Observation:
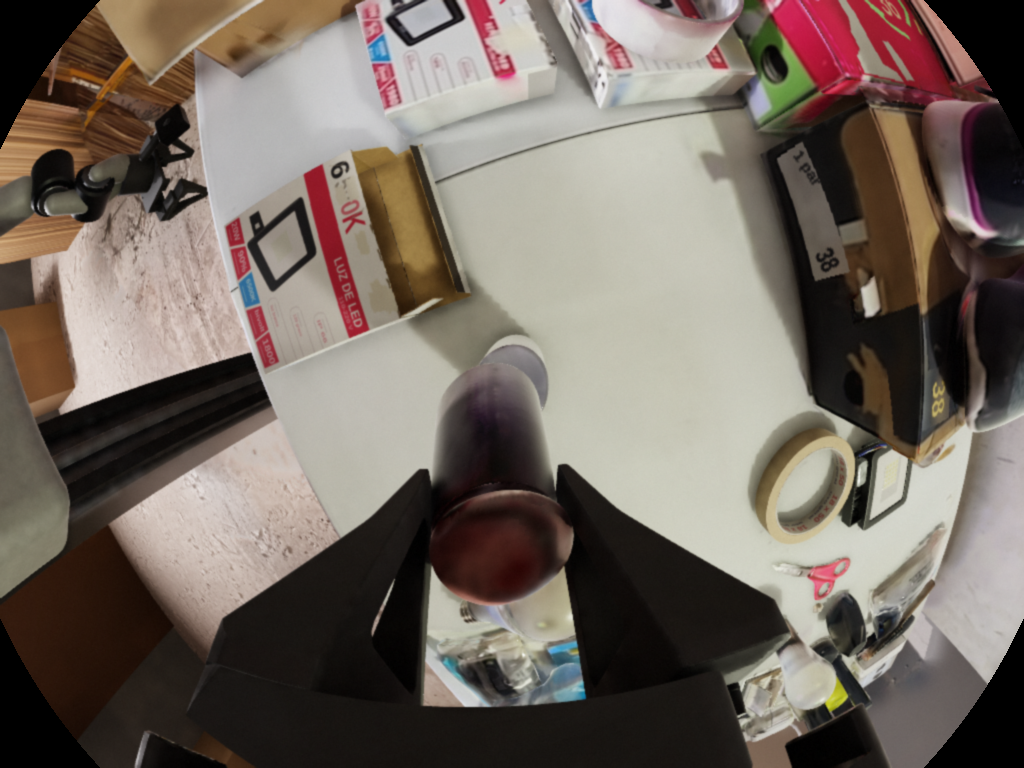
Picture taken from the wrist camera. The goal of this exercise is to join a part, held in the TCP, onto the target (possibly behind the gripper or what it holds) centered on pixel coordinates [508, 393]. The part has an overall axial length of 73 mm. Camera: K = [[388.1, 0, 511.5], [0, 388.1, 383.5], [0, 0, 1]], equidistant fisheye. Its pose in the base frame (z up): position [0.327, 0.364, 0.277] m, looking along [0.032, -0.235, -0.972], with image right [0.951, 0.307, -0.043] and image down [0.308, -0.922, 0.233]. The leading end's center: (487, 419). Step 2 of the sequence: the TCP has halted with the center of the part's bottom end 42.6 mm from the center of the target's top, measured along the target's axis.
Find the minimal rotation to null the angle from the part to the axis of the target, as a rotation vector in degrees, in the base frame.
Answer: [-12, -11, 0]
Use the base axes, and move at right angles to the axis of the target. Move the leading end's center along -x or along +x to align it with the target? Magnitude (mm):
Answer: +x, 5.8 mm
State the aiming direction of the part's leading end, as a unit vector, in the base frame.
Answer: [-0.20, 0.20, -0.96]
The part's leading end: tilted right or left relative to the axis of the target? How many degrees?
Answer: left, 11°
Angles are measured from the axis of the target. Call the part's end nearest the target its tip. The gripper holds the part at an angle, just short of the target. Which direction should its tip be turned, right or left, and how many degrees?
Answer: Right, 11 degrees
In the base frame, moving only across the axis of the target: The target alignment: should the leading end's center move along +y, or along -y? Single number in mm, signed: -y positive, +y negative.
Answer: -1.3
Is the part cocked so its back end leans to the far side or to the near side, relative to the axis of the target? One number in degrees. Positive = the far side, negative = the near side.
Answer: 12
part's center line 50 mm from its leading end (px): (492, 514)
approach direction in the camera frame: [0.04, -0.23, 0.97]
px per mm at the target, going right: 2.0
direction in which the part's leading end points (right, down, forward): [-0.08, -0.47, 0.88]
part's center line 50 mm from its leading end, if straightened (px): (468, 478)
